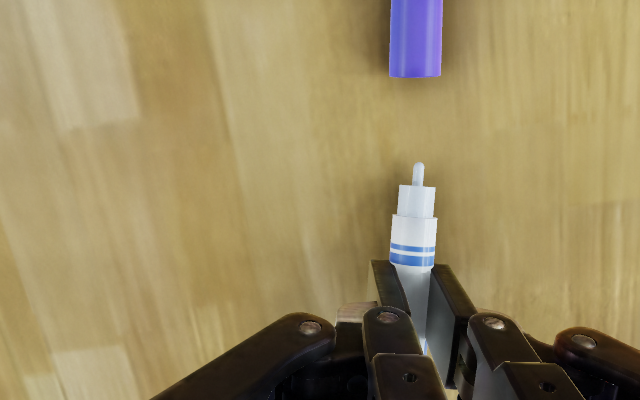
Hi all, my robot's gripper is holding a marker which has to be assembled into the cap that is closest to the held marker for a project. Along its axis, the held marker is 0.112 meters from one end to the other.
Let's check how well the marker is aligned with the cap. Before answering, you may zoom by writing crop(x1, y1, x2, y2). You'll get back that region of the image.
crop(300, 10, 590, 300)
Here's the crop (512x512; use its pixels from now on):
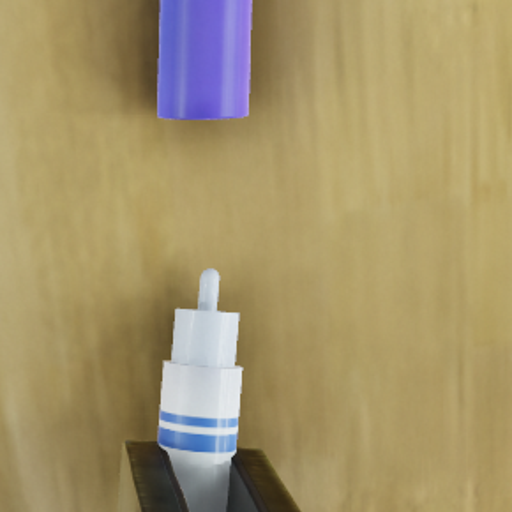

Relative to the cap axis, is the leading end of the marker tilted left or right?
right

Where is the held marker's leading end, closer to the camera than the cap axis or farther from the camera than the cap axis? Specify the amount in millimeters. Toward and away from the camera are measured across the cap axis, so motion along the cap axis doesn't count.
Hard to tell from this view: somewhere between 1.0 mm farther and 19.0 mm farther. A closer look or another angle would help.

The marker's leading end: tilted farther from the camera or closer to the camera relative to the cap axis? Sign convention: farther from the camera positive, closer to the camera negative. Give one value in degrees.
15

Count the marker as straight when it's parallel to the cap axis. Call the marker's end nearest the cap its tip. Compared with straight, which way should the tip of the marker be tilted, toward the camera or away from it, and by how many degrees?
Toward the camera, 15°

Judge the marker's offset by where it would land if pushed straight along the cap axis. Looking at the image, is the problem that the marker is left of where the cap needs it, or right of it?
It's right of it.

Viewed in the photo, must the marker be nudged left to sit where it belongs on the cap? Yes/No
Yes
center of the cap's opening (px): (202, 116)
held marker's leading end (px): (210, 268)
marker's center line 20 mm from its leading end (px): (202, 378)
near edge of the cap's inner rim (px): (201, 119)
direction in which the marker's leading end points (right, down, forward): [0.07, -1.00, -0.05]
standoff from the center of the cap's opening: 26.9 mm
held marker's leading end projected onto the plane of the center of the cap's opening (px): (215, 114)
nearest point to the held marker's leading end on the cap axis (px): (198, 272)
